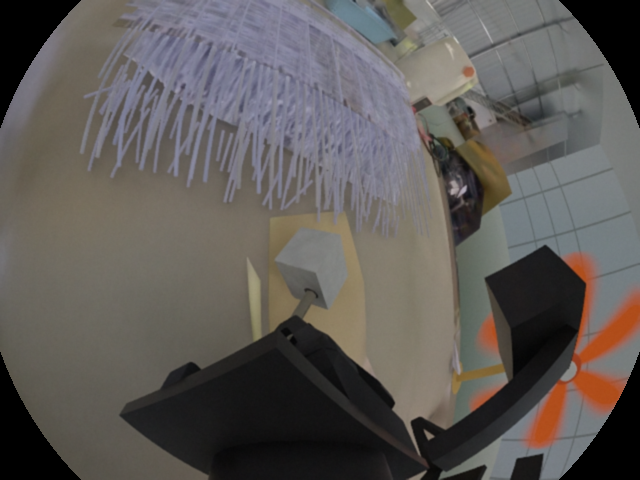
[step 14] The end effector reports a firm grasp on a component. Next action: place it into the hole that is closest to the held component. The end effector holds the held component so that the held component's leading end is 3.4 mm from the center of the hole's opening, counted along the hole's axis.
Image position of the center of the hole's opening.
x=311, y=293

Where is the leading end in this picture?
x=311, y=293

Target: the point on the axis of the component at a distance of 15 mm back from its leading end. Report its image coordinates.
x=301, y=309

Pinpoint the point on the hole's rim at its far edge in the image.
x=309, y=295

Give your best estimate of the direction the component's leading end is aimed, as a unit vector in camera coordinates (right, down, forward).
[0.43, -0.61, 0.66]

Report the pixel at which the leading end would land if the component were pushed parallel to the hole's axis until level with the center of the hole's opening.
x=313, y=290

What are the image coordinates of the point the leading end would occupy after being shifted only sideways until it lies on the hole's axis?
x=309, y=296

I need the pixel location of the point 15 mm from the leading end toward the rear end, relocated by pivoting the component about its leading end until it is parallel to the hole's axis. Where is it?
x=300, y=310

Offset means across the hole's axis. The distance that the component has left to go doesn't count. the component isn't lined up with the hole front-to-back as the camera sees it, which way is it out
forward, toward the camera

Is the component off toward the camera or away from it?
toward

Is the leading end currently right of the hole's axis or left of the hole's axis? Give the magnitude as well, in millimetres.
Right, 0.2 mm

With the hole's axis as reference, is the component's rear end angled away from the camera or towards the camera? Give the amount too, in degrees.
Towards, 4.8°
